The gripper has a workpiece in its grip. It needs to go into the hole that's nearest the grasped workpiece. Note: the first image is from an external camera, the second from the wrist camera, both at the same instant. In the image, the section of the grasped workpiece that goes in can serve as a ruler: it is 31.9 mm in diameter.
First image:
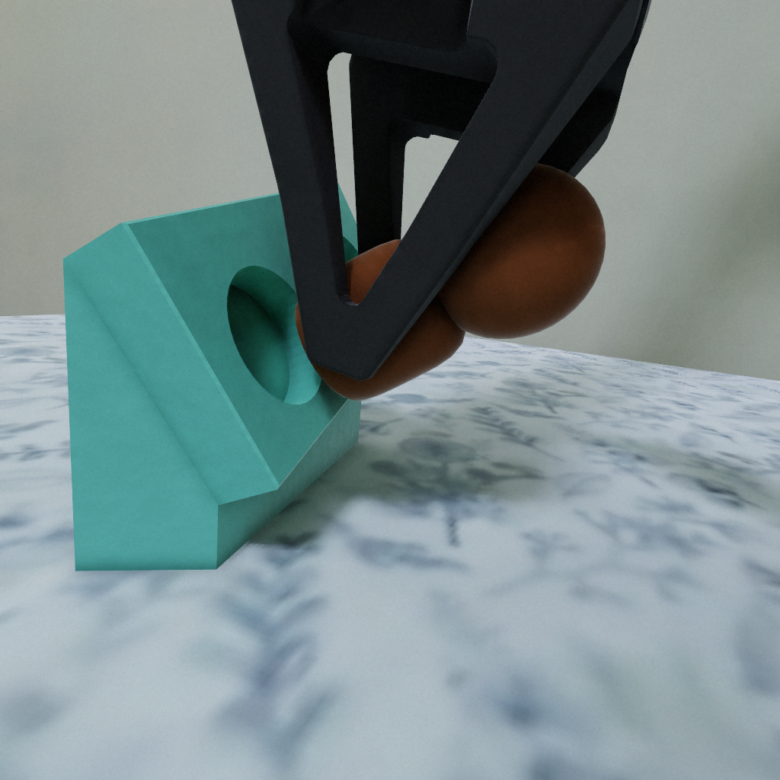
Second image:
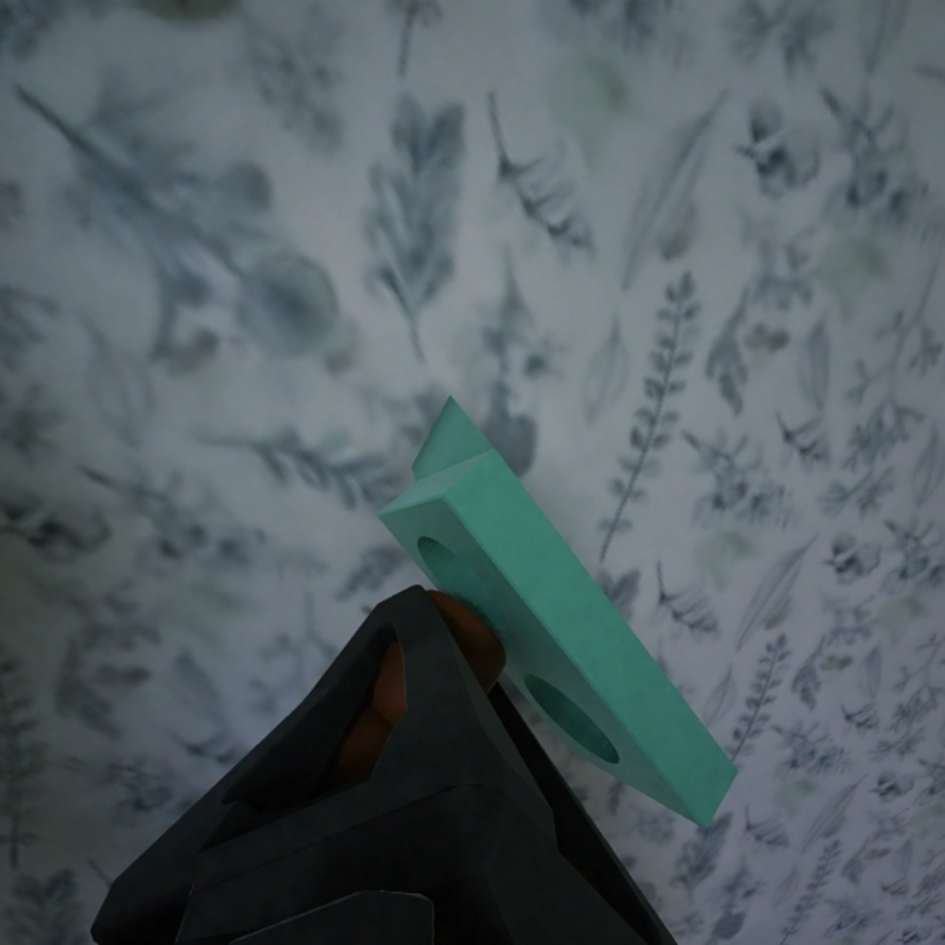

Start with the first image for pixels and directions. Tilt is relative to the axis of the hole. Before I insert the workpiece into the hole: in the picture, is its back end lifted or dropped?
Lifted
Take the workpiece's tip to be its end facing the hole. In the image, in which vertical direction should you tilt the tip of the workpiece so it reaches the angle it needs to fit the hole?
Up
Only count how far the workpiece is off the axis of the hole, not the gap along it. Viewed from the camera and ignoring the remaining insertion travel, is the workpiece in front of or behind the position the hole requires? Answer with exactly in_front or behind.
behind
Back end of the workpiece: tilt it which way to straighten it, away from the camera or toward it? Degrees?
Toward the camera, 3.1°
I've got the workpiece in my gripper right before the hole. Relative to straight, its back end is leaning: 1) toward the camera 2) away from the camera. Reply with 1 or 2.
2
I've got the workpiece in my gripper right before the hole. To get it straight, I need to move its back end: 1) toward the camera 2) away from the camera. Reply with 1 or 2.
1
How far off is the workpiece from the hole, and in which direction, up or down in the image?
6.9 mm down
